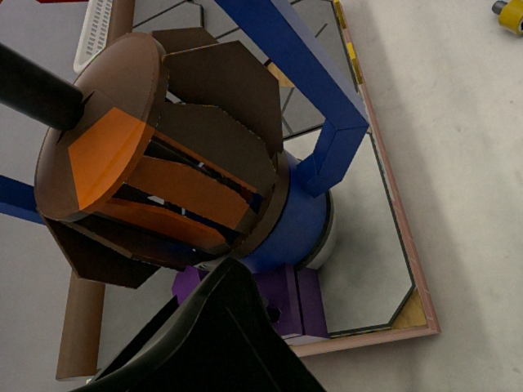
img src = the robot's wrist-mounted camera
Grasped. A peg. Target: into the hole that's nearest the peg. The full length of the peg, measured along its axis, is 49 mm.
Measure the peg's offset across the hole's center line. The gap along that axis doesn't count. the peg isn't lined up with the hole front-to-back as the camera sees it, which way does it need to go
forward, toward the camera
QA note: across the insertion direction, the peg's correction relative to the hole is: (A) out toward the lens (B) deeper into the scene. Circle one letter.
A
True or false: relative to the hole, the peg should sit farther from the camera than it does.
False
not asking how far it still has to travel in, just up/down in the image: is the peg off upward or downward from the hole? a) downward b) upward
b
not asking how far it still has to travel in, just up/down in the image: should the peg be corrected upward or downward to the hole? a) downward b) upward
a
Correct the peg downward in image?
Yes
